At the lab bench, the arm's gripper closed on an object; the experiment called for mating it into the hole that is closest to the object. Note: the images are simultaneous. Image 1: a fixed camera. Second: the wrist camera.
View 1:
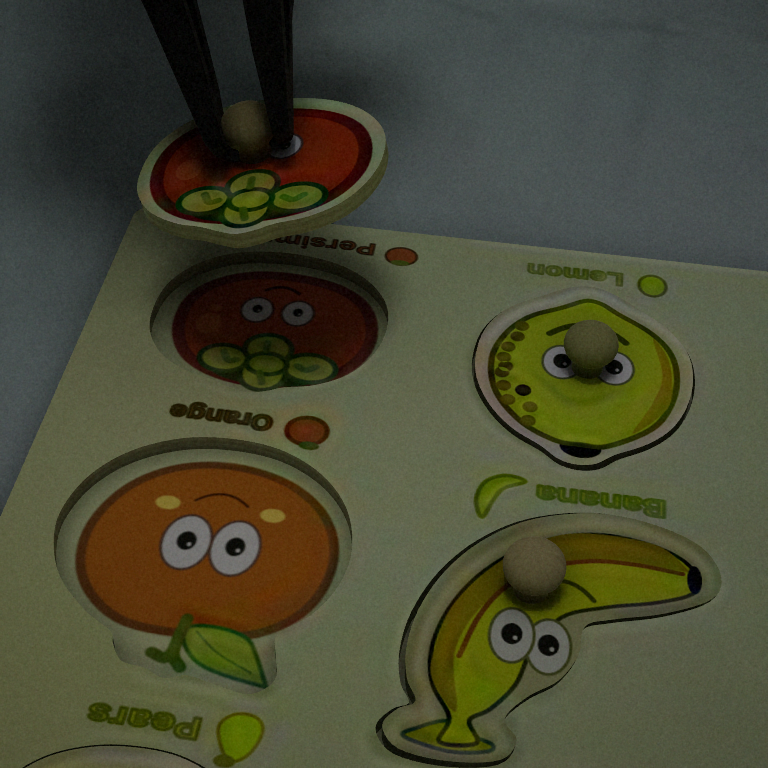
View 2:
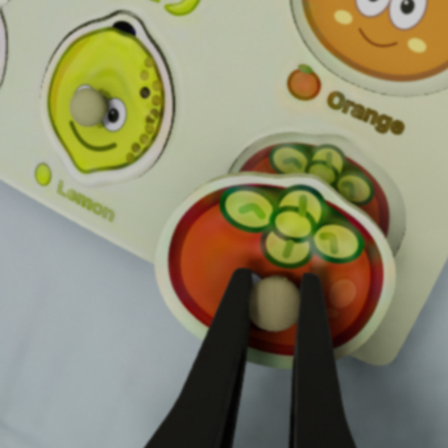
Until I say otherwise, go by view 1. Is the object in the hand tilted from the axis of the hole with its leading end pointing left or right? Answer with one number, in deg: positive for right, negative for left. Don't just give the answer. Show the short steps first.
Leading end at (264, 175)
10 mm back along its center line: (254, 137)
If it were straight, that would be at (262, 136)
The difference has a component of 8.8 px left
At about 4.8 px/mm, that's 8.8 / 4.8 = 1.8 mm
Its back end leans asin(1.8 / 10) = 10° that way, so its leading end points right
So: 10
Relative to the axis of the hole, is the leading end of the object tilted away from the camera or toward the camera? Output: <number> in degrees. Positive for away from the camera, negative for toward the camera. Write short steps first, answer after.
Leading end at (264, 175)
10 mm back along its center line: (254, 137)
If it were straight, that would be at (262, 136)
The difference has a component of 0.5 px away from the camera
At about 2.78 px/mm, that's 0.5 / 2.78 = 0.2 mm
Its back end leans asin(0.2 / 10) = 1° that way, so its leading end points toward the camera
So: -1
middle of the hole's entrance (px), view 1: (269, 316)
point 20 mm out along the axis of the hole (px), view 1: (266, 249)
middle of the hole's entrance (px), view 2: (309, 216)
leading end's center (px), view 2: (275, 270)
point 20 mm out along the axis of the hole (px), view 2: (295, 237)
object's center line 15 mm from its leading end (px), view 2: (270, 299)
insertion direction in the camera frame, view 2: [0.28, -0.09, 0.96]
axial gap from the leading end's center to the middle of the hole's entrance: 38.7 mm
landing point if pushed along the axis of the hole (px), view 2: (307, 223)
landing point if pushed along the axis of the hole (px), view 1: (270, 310)
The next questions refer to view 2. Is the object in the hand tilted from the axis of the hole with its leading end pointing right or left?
left
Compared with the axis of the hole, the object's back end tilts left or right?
right
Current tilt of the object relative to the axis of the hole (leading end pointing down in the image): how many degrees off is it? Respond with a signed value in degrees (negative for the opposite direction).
-2
